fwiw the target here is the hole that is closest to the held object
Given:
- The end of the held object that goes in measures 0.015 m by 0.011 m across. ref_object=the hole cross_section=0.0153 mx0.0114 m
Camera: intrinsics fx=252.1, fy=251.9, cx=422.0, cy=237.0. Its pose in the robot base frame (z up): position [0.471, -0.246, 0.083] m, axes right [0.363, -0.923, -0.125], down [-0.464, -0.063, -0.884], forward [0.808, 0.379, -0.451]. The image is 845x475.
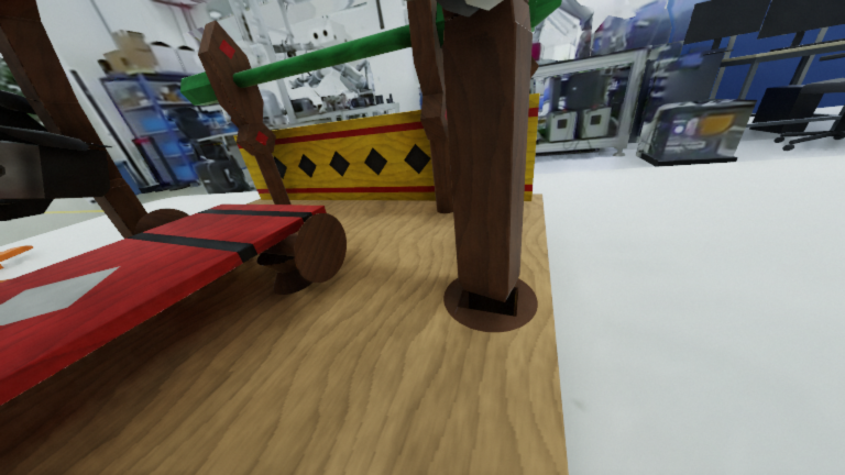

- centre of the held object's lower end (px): x=488, y=288
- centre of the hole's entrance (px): x=488, y=296
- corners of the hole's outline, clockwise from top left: x=467, y=281, x=516, y=288, x=514, y=315, x=458, y=305
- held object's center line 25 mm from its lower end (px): x=488, y=210
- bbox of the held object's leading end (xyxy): [461, 275, 516, 304]
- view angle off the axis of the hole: 49°
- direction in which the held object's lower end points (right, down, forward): [0.12, 0.90, 0.42]
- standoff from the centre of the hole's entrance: 3.4 mm
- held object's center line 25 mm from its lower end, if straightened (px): x=488, y=212
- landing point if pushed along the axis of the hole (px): x=488, y=296

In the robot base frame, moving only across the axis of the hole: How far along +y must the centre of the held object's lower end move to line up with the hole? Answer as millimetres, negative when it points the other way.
0.1

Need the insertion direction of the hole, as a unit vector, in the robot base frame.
[0.00, 0.00, -1.00]

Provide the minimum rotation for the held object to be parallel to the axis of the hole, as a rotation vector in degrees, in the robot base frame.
[0, -2, 0]

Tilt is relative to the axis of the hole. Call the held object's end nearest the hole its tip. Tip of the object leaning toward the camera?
Yes

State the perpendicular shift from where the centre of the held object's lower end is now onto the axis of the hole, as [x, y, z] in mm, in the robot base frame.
[0.0, 0.1, 0.0]

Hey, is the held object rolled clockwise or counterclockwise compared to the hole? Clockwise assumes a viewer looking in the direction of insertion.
clockwise

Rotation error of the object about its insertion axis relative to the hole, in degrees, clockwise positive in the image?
+14
